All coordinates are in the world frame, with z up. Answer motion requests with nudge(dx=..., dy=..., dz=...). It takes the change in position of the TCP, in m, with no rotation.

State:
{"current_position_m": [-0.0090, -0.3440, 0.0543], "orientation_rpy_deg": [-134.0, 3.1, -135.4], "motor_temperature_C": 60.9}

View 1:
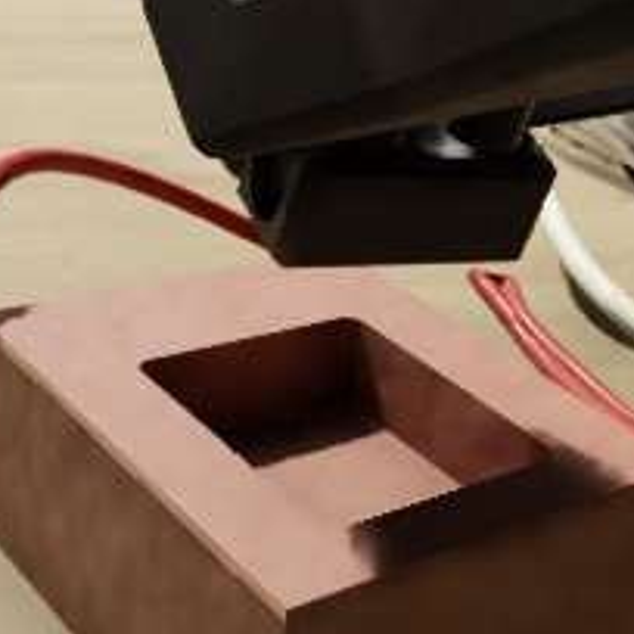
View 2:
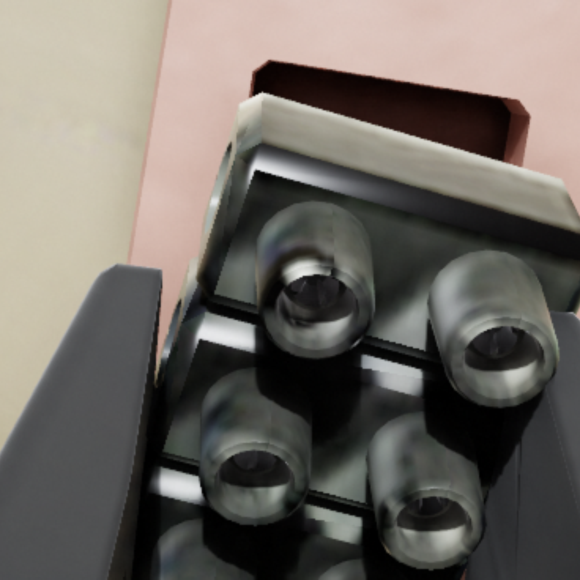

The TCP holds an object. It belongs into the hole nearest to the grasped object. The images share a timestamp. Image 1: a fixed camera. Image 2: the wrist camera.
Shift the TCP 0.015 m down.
nudge(dx=0.0000, dy=0.0000, dz=-0.0150)
